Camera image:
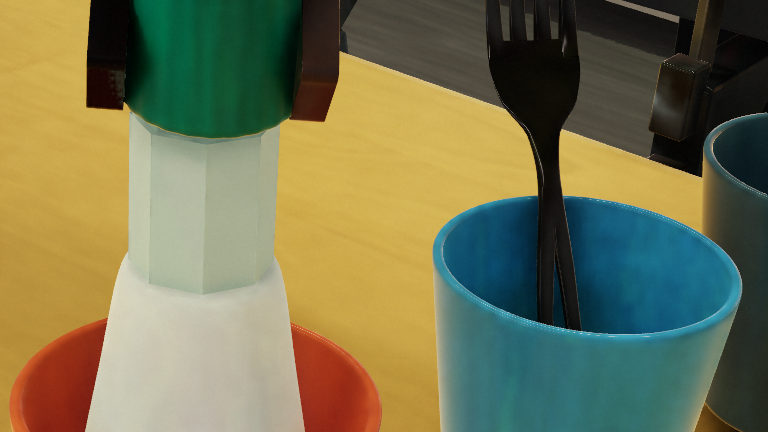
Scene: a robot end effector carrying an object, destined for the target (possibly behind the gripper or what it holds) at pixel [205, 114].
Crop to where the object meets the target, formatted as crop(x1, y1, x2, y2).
crop(150, 0, 410, 260)
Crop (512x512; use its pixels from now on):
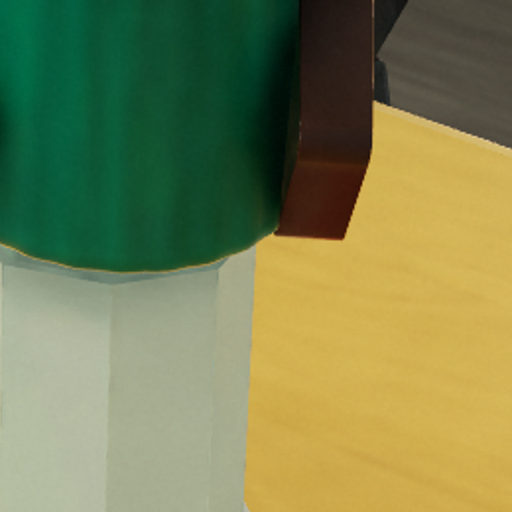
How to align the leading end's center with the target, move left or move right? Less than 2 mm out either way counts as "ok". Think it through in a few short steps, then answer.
Leading end at (119, 188), target at (108, 224)
Gap along the axis ≈ 6.1 mm
Pushed straight on, it lands at (116, 247)
Its miss has a component of 8.7 px right
Scale that way ≈ 10.22 px/mm
Offset = 8.7 / 10.22 = 0.9 mm
Answer: ok
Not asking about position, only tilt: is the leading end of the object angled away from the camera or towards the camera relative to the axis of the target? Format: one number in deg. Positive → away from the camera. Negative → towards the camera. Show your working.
If it were straight, the object would be seen about 68° from end-on
It's seen about 60° from end-on
Its top leans 68 - 60 = 8° towards the camera, so its leading end points away from the camera
Answer: 8
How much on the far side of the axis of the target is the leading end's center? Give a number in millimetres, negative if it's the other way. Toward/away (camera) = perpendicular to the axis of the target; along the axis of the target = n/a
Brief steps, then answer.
Leading end at (119, 188), target at (108, 224)
Gap along the axis ≈ 6.1 mm
Pushed straight on, it lands at (116, 247)
Its miss has a component of 22.1 px towards the camera
Scale that way ≈ 3.98 px/mm
Offset = 22.1 / 3.98 = 5.6 mm
Answer: -5.6
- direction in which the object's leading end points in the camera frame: [-0.10, 0.83, 0.55]
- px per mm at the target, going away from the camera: 3.9
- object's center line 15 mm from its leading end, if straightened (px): (124, 42)
